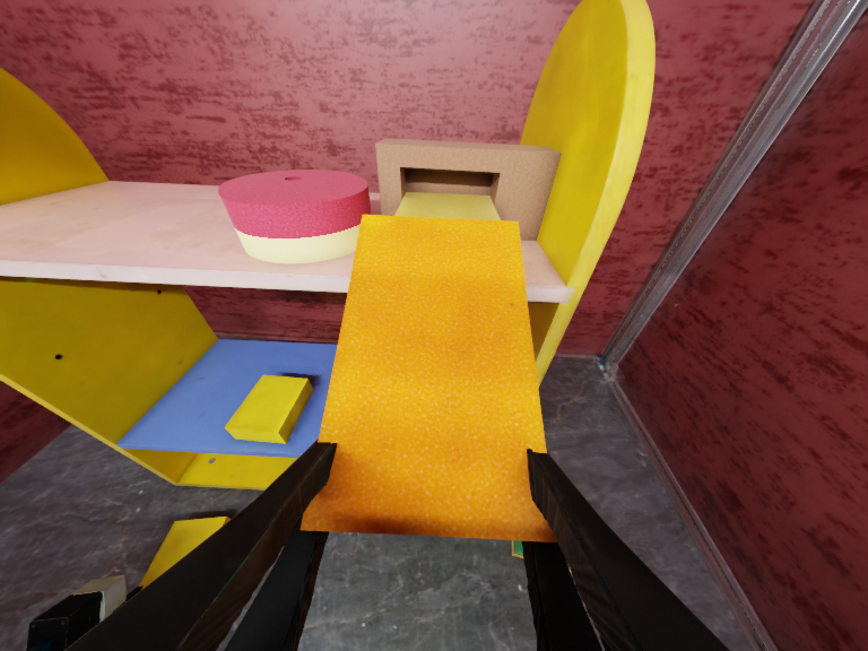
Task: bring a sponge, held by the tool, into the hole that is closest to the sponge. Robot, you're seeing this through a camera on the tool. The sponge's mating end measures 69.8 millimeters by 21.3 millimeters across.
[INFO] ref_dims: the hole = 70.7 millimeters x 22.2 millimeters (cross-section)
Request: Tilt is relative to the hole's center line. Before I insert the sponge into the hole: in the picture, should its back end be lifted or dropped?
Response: Lifted

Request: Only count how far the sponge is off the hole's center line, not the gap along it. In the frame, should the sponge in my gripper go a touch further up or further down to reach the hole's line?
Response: up

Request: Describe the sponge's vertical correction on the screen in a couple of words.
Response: Move it up

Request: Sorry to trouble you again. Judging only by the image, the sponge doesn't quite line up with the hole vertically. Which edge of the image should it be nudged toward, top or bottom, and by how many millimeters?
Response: Top, 2.1 mm

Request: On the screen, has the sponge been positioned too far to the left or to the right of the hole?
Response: It has been positioned too far to the left.

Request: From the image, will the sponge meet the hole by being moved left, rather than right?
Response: No

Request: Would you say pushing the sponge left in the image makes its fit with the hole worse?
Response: Yes
